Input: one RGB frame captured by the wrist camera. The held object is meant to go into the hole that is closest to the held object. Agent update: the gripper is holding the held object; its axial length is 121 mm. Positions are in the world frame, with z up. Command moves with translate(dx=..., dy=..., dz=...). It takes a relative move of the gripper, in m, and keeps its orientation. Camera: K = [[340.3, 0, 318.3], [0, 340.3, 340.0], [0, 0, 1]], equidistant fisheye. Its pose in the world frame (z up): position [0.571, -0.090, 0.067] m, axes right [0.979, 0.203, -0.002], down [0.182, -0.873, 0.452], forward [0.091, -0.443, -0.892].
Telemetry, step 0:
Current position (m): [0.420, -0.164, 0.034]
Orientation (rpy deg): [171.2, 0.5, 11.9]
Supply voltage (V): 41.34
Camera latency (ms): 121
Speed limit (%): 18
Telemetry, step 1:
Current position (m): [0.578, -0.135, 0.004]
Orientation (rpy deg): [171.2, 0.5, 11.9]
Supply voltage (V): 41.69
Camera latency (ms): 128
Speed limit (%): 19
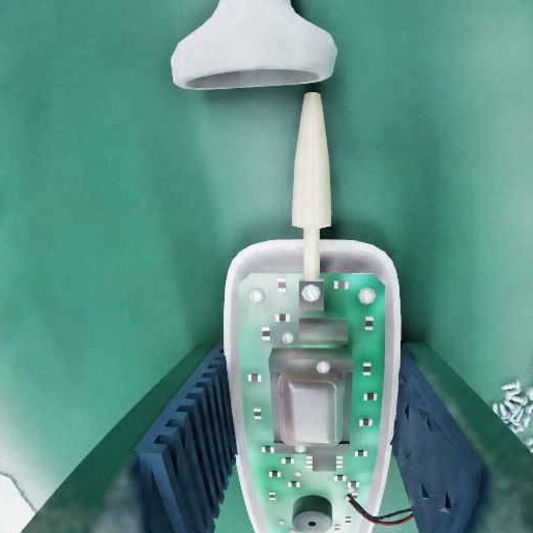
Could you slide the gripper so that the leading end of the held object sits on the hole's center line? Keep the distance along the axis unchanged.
translate(dx=-0.010, dy=-0.002, dz=0.007)

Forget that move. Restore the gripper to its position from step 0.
translate(dx=-0.158, dy=-0.029, dz=0.030)

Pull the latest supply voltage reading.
41.69 V
